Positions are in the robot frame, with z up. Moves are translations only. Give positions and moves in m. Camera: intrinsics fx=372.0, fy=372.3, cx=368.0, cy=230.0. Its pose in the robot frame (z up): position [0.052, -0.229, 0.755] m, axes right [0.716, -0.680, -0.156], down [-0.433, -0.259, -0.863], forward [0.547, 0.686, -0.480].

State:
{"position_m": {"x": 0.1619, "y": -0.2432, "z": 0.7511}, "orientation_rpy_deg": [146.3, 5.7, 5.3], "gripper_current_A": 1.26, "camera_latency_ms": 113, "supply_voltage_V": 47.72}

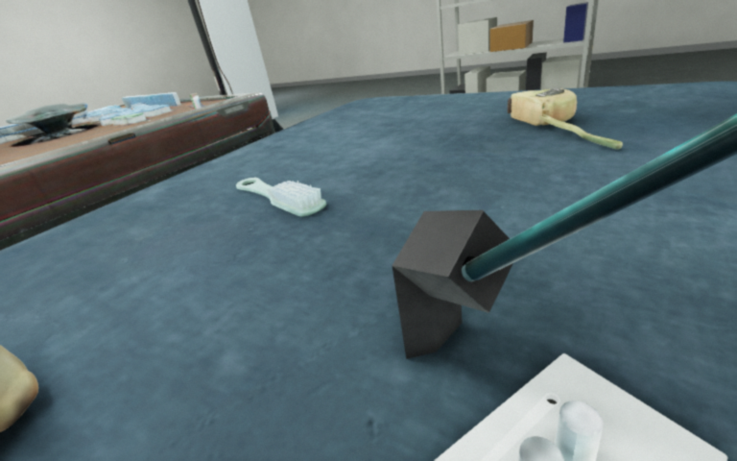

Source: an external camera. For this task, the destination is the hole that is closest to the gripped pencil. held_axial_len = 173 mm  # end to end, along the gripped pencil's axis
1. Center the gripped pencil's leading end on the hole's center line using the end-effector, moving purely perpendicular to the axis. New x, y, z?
{"x": 0.1665, "y": -0.2436, "z": 0.7517}
